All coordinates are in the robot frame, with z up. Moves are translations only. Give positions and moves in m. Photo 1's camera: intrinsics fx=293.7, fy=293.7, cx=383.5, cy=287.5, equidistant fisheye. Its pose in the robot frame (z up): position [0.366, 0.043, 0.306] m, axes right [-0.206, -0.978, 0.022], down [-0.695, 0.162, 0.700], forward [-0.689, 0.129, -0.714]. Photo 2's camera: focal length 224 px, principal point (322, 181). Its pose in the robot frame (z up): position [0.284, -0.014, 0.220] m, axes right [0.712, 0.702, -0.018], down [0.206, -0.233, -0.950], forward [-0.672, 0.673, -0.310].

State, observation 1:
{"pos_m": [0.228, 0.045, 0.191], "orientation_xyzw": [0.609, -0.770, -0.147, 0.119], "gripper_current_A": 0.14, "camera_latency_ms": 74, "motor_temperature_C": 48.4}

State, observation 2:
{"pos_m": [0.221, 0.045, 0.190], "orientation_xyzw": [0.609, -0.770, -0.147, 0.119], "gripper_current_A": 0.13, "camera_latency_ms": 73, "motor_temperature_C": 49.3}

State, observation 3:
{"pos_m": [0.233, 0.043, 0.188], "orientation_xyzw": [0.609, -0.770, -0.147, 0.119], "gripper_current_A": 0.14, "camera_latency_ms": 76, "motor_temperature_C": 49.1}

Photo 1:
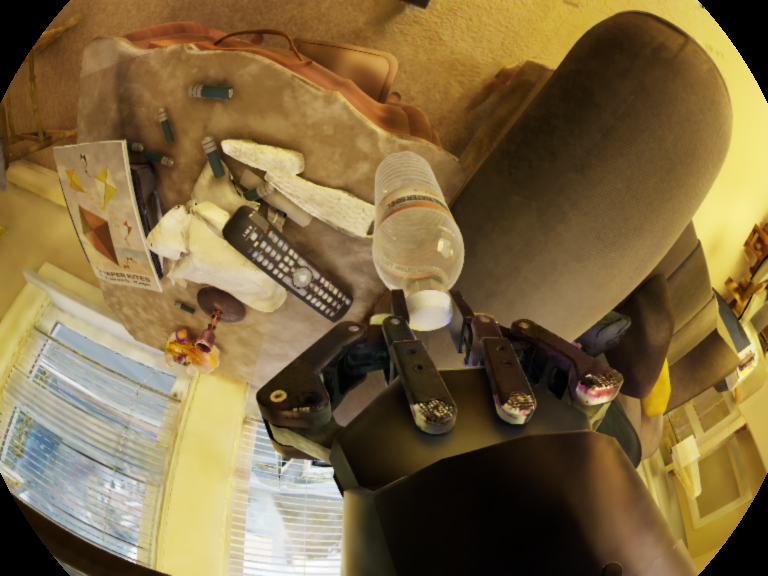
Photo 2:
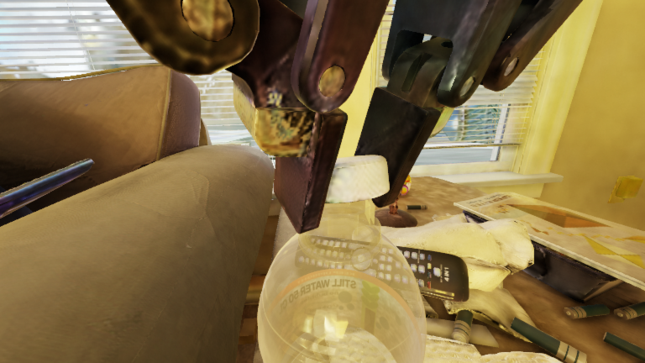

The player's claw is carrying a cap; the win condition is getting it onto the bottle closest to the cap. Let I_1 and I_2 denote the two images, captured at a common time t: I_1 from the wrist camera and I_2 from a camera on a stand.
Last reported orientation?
[0.609, -0.770, -0.147, 0.119]
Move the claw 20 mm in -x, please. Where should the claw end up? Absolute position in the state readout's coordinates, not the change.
[0.213, 0.043, 0.188]
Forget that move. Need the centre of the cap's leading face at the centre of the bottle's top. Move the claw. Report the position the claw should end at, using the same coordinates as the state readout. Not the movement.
[0.231, 0.042, 0.184]
